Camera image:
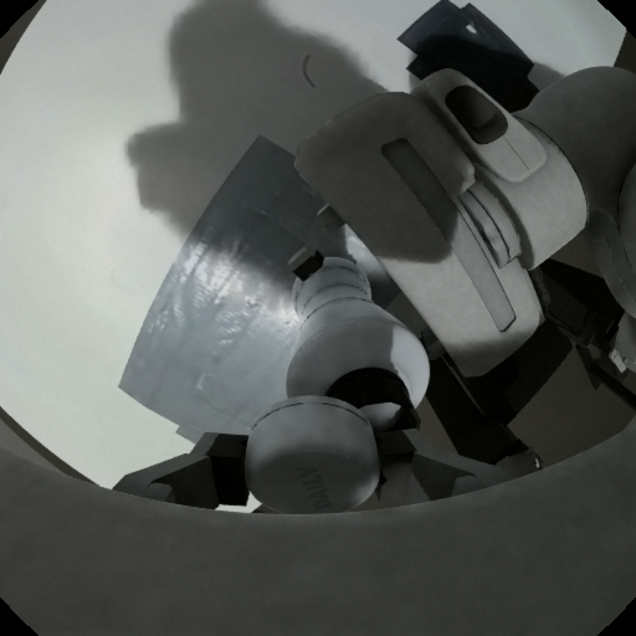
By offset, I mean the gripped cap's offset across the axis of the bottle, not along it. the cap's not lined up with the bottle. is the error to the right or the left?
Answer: to the left
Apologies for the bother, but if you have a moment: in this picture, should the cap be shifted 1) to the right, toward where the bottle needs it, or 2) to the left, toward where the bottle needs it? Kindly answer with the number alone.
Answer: 1
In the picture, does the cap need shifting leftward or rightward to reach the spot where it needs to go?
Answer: It needs shifting rightward.
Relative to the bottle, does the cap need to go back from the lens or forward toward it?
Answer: Back from the lens, 8.8 mm.
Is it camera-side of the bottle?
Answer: Yes.
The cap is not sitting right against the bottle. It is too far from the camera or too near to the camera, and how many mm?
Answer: Too near to the camera, by 8.8 mm.
